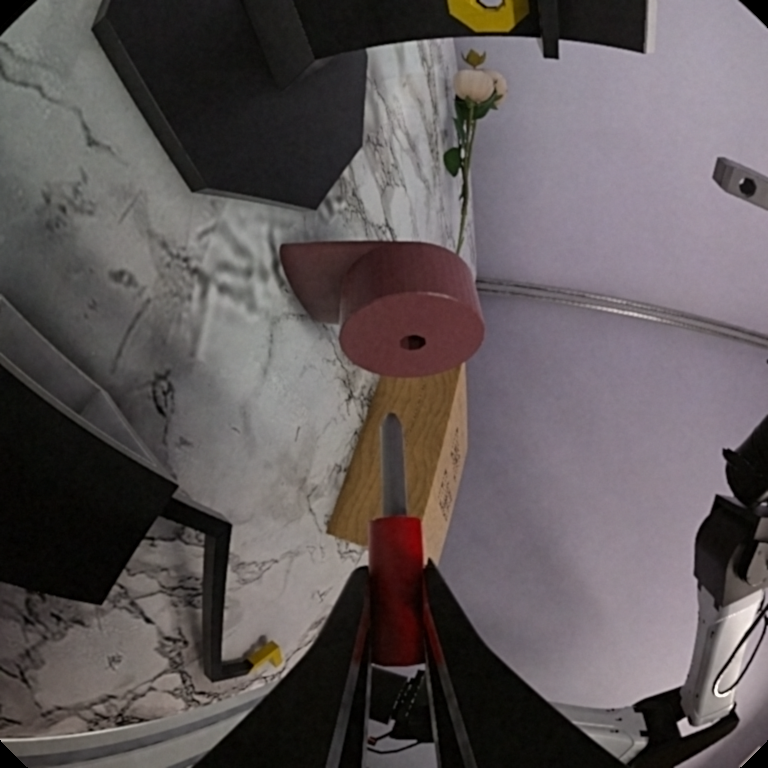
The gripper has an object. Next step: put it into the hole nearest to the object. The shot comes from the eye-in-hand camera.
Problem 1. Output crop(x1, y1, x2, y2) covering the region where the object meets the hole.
crop(250, 290, 480, 520)
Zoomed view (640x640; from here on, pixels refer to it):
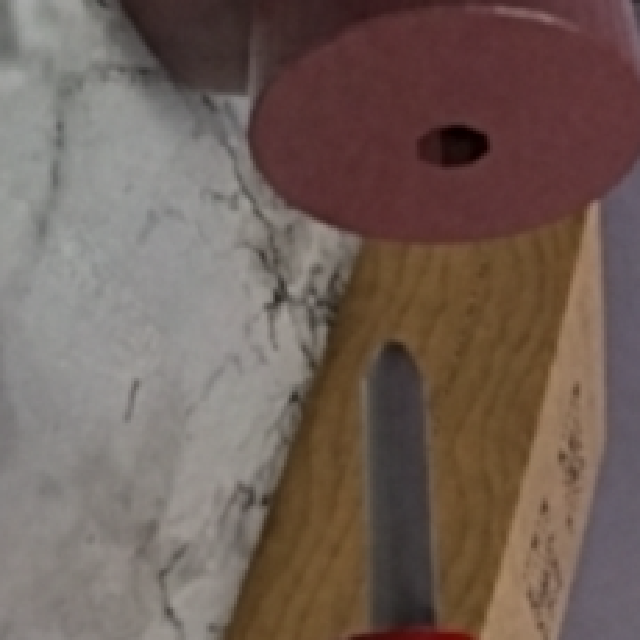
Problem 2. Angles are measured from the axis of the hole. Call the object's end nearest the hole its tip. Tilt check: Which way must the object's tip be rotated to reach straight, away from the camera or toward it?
The tip must be rotated 6° toward the camera.
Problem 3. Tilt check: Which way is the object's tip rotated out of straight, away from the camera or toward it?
The tip is rotated 6° away from the camera.
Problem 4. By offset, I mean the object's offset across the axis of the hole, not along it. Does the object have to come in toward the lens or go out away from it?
in
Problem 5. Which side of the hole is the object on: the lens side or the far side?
the far side
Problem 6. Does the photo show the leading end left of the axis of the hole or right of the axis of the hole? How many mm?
Left, 8.8 mm
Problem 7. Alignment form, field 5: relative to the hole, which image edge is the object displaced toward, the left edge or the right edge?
Left edge
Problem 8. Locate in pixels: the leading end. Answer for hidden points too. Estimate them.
(392, 345)
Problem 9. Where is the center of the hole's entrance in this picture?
(452, 147)
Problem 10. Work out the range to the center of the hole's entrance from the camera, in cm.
13.2 cm
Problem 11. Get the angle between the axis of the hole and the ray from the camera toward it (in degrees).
56°
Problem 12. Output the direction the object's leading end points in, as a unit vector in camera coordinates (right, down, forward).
[-0.03, -0.83, 0.56]
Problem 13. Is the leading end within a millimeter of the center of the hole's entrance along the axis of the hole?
No
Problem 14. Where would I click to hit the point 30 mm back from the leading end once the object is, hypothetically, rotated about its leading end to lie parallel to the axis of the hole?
(400, 594)
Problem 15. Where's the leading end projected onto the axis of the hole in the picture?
(466, 335)
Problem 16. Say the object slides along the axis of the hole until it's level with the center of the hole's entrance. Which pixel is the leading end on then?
(386, 159)
